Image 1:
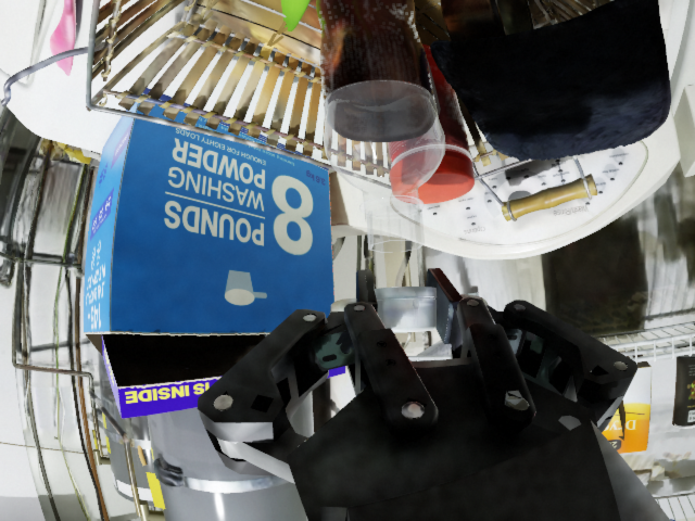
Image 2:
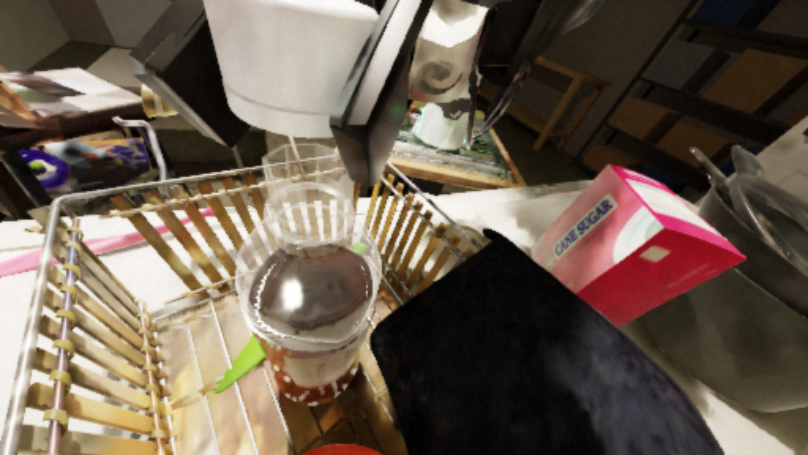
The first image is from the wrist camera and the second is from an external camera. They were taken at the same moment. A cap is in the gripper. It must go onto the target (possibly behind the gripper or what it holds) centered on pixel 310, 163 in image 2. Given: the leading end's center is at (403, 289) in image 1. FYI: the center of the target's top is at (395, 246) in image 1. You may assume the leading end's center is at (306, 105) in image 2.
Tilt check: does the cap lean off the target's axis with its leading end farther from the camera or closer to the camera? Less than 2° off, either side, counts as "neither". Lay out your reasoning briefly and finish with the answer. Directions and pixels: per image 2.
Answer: If it were straight, the cap would be seen about 70° from end-on
It's seen about 69° from end-on
Its rear end leans 70 - 69 = 1° closer to the camera, so its leading end points farther from the camera
=> neither
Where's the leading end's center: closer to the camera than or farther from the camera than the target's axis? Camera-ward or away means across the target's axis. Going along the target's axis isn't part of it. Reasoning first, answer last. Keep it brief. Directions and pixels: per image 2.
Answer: Image 2: leading end at (306, 105), target at (310, 163)
Image 1: leading end at (403, 289), target at (395, 246)
Let g be the gap along the axis, d the offset away from image 2's camera, and s the offset to the right in image 2
s ≈ -0.2 mm
In image 2 it looks 12.8 mm out along the axis: 0.86 g + 0.52 d = 12.8
In image 1 it looks 20.1 mm out along the axis: 0.98 g - 0.21 d - 0.08 s = 20.1
Solving: g = 19.0 mm, d = -6.9 mm
=> closer
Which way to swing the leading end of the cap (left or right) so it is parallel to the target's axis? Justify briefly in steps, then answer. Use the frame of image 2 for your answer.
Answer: Leading end at (306, 105)
10 mm back along its center line: (302, 54)
If it were straight, that would be at (303, 55)
The difference has a component of 1.8 px left
At about 5.36 px/mm, that's 1.8 / 5.36 = 0.3 mm
Its rear end leans asin(0.3 / 10) = 2° that way, so its leading end points right
=> left
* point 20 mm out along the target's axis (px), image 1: (398, 290)
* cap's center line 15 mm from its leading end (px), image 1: (404, 321)
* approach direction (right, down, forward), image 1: [-0.03, -0.98, 0.19]
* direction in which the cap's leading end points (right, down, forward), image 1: [-0.01, -0.99, 0.17]
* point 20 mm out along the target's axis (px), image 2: (306, 91)
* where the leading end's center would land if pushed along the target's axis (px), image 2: (310, 176)
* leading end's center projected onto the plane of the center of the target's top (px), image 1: (400, 249)
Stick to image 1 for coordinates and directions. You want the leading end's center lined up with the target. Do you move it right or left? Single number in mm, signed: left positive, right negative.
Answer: 2.3
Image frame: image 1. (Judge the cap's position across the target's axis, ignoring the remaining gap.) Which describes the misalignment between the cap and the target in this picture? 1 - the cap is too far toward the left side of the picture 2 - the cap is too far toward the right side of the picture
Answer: 2
